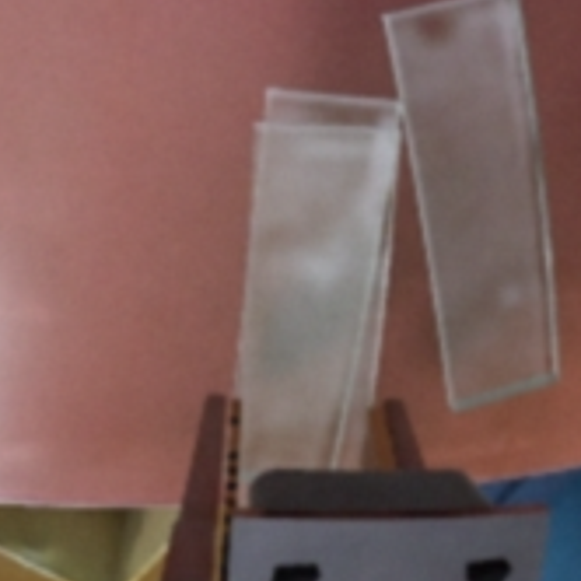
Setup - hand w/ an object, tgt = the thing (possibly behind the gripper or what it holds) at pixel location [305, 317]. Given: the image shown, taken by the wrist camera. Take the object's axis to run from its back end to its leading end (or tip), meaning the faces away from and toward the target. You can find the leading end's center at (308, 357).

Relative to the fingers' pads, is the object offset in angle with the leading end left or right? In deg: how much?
Unclear from this view: somewhere between 6° left and 36° right. A closer look or another angle would help.

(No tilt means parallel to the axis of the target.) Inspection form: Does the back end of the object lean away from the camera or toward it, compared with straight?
The back end leans 7° toward the camera.

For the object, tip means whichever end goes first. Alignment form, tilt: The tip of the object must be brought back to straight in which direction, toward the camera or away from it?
The tip must be brought back 7° toward the camera.

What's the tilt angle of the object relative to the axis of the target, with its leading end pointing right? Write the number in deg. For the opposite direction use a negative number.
1

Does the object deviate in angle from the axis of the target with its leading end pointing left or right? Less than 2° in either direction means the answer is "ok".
ok

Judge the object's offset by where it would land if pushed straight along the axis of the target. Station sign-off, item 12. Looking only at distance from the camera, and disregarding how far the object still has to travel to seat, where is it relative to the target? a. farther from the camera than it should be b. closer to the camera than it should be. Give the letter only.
a

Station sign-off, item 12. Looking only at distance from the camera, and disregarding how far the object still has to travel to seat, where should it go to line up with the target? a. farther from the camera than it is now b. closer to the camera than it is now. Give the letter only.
b

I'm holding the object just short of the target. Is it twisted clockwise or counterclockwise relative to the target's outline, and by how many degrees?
Counterclockwise, 3 degrees.

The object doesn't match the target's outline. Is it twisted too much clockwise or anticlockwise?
anticlockwise

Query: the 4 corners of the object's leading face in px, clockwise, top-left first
(255, 121), (397, 127), (349, 538), (231, 535)

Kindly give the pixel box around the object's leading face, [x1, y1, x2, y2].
[231, 121, 397, 538]

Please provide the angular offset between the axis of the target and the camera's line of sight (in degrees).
31°

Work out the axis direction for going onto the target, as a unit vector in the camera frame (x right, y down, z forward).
[0.00, -0.25, 0.97]

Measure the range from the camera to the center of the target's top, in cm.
15.9 cm

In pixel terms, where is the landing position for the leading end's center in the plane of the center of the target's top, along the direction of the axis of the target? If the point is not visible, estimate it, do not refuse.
(305, 336)

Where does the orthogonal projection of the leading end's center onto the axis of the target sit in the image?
(309, 338)
